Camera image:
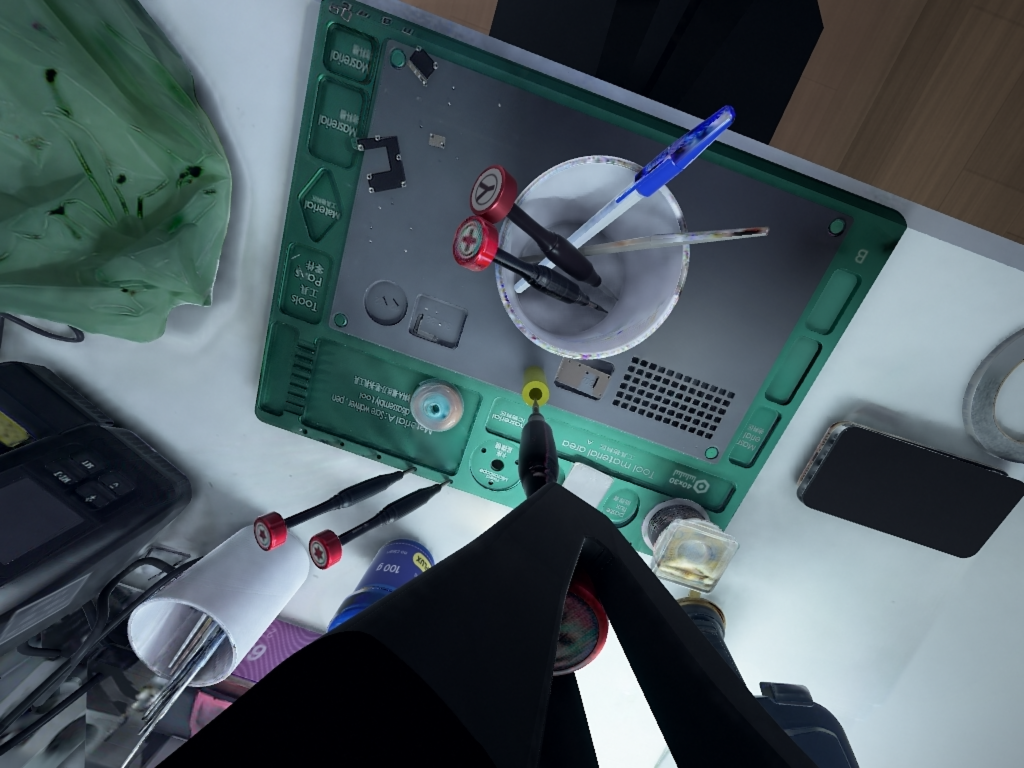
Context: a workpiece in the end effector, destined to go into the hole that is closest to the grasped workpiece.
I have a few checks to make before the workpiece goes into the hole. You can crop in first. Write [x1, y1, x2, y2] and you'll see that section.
[490, 350, 590, 450]
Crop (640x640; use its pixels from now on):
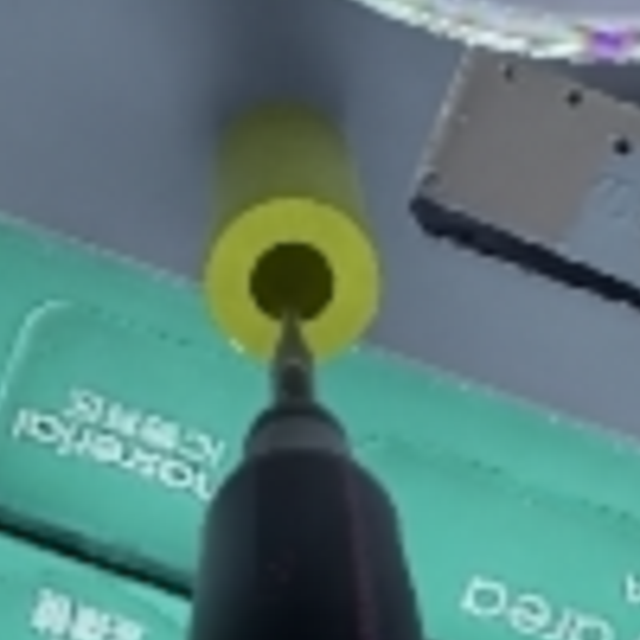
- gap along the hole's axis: 15.7 mm

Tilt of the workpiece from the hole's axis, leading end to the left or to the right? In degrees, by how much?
right, 0.4 degrees

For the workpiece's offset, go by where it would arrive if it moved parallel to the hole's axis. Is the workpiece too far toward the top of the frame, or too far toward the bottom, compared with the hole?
Too far toward the top
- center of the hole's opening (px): x=292, y=283

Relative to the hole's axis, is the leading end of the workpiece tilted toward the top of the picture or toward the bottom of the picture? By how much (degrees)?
down, 0.6 degrees
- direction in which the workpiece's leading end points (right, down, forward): [0.06, -0.22, 0.97]
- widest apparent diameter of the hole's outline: 86 px
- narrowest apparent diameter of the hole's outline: 82 px
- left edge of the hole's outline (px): x=249, y=282
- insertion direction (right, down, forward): [0.05, -0.23, 0.97]
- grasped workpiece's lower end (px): x=290, y=312
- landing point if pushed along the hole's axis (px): x=287, y=265
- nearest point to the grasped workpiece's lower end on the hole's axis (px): x=296, y=331
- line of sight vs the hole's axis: 15.2 degrees
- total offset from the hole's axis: 1.8 mm
